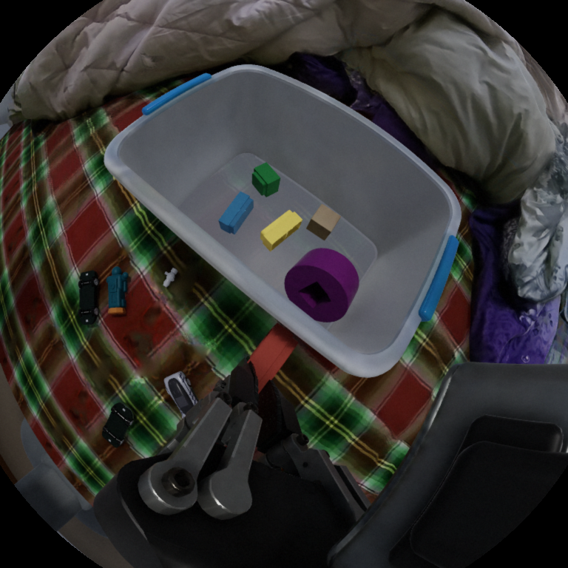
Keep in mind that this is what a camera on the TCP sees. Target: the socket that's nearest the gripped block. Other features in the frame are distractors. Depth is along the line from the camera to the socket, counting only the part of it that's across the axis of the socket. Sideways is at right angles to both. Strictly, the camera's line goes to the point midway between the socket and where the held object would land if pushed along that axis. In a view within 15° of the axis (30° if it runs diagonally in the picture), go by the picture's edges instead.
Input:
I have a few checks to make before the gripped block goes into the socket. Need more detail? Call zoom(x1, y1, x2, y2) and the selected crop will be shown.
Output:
zoom(200, 230, 370, 400)
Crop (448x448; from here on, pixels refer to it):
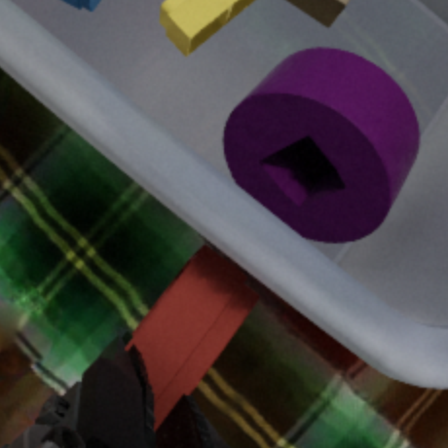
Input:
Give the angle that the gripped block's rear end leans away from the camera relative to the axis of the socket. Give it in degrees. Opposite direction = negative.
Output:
19
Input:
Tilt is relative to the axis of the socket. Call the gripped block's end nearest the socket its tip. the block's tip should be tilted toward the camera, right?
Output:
no
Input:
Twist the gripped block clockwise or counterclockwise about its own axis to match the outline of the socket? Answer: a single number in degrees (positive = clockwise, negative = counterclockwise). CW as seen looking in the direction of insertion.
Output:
15
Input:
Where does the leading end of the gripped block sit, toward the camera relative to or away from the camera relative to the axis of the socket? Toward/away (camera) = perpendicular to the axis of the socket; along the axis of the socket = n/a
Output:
toward
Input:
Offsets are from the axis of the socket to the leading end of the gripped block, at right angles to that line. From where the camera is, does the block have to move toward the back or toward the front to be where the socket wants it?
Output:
back
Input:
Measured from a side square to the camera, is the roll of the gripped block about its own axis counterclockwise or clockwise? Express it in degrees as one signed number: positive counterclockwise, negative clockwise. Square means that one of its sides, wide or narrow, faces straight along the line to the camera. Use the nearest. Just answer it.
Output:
-6
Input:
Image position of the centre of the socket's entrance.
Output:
(302, 173)
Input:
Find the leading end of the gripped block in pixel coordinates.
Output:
(225, 273)
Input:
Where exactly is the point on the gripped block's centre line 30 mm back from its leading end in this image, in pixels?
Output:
(155, 367)
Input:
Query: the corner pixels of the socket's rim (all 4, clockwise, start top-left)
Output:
(258, 161), (308, 134), (349, 186), (296, 208)
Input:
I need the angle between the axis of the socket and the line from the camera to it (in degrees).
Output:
47°
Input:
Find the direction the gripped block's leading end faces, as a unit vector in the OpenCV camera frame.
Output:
[0.58, -0.72, 0.38]
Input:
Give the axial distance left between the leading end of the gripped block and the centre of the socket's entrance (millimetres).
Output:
51 mm
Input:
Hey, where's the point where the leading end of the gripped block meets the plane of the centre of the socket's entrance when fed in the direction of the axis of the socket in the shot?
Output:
(311, 158)
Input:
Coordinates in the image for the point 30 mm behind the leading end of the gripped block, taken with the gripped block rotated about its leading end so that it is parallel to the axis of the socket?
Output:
(158, 359)
